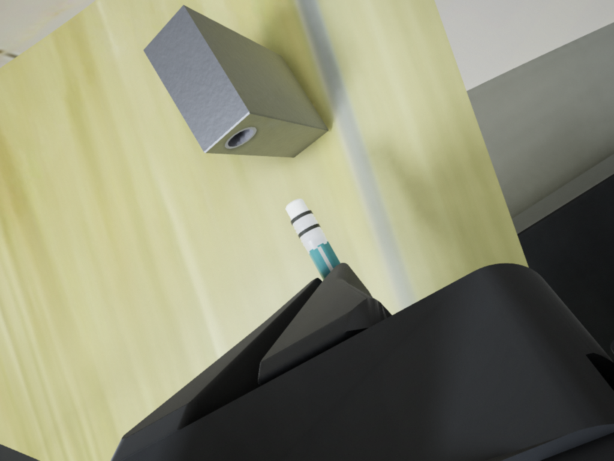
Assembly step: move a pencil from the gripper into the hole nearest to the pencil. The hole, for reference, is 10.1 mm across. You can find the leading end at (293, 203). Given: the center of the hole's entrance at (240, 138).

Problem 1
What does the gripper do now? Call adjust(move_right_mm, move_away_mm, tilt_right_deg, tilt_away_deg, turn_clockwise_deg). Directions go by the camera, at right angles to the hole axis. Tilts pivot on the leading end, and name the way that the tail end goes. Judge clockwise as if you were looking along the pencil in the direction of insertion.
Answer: adjust(-3.8, 3.8, 2, 4, 0)
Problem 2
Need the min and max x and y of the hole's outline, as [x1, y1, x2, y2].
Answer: [227, 129, 253, 146]
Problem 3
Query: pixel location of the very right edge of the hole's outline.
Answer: (253, 130)
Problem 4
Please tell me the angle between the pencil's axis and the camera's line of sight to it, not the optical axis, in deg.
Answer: 75.4 deg
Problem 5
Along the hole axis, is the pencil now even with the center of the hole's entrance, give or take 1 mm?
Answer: no
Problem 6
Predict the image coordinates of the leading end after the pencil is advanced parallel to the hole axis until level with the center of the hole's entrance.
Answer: (248, 128)
